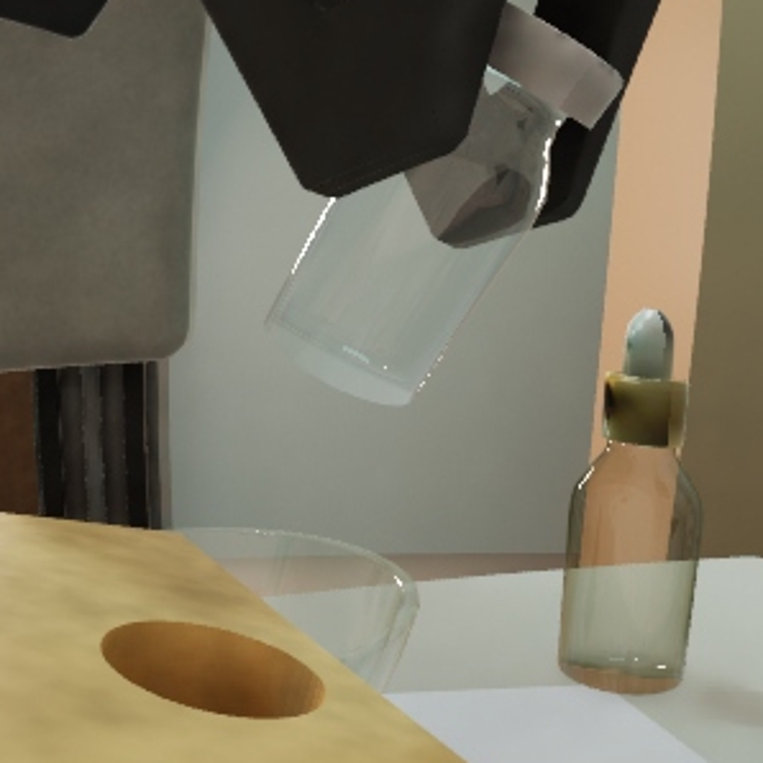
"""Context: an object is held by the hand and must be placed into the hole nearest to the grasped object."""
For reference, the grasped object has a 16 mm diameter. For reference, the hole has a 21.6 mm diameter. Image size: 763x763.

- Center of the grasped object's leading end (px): (342, 354)
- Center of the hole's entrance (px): (214, 665)
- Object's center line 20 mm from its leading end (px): (458, 169)
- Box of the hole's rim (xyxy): [100, 620, 326, 718]
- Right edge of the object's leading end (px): (418, 393)
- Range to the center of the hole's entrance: 8.3 cm
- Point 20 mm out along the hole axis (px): (271, 453)
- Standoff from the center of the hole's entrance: 30 mm
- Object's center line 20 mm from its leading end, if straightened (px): (414, 155)
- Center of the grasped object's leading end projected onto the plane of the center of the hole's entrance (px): (253, 653)
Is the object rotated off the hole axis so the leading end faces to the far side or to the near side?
Far side
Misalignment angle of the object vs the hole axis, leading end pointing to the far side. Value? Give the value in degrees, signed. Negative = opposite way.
22
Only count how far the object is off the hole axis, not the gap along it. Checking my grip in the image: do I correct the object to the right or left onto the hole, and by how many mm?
Left, 3 mm
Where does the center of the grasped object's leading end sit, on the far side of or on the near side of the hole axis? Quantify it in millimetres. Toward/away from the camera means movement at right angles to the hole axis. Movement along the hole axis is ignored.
6 mm to the far side
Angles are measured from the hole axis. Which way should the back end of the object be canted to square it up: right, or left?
It should be canted left.
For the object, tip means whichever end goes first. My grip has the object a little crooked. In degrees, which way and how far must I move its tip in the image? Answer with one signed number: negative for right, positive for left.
-11°
